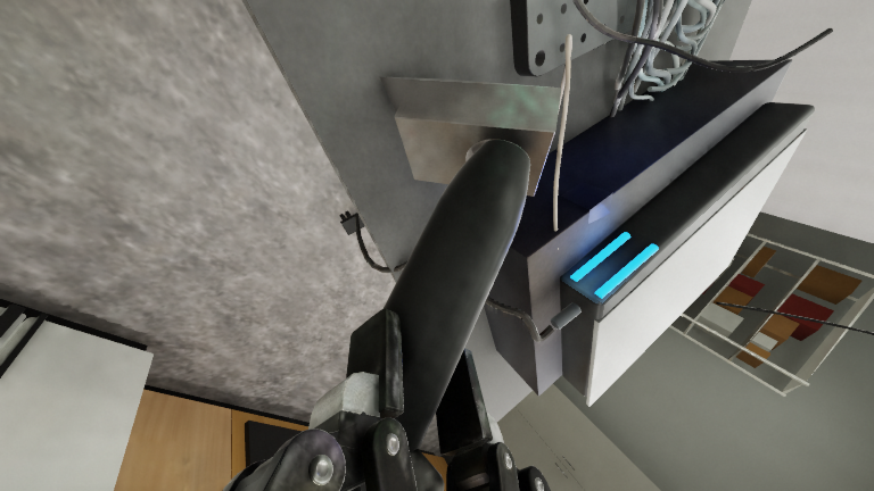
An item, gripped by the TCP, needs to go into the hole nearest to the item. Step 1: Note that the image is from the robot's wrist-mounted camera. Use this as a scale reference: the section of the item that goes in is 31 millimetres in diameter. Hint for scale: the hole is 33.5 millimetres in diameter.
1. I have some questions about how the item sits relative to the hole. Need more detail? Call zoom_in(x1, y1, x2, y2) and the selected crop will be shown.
zoom_in(290, 10, 710, 430)
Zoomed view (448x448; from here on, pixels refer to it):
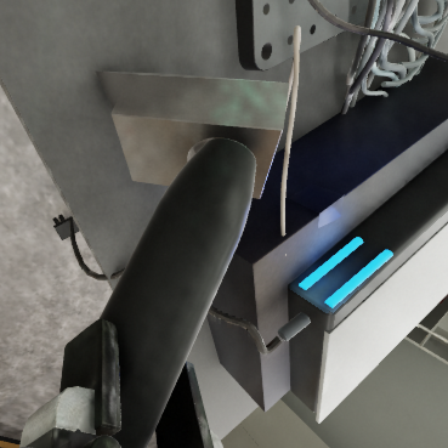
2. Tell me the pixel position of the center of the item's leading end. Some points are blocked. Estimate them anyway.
[230, 154]
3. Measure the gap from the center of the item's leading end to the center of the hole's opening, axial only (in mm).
4.7 mm
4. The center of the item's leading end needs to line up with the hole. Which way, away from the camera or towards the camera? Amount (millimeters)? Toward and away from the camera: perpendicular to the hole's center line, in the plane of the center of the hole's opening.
away, 12.3 mm
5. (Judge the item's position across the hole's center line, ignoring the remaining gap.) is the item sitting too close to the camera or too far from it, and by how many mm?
too close to the camera, 12.3 mm
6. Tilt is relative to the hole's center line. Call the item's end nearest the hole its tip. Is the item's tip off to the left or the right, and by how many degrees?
The right, 12°
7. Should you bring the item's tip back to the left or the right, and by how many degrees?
The left, 12°
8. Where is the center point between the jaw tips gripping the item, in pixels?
[132, 351]
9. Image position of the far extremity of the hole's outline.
[215, 183]
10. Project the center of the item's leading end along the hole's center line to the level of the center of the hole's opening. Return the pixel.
[232, 146]
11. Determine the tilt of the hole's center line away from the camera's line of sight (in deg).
49°
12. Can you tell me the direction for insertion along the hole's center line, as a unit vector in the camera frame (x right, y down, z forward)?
[0.26, -0.89, 0.37]
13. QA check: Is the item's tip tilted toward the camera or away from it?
The tip is tilted 12° toward the camera.
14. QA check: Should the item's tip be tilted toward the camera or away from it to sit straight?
The tip should be tilted 12° away from the camera.
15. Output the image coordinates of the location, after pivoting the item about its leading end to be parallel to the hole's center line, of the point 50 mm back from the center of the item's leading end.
[209, 251]
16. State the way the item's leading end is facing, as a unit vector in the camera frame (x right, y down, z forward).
[0.44, -0.89, 0.15]
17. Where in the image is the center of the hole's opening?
[220, 163]
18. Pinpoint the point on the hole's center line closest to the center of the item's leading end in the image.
[218, 170]
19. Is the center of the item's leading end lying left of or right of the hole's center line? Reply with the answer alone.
right
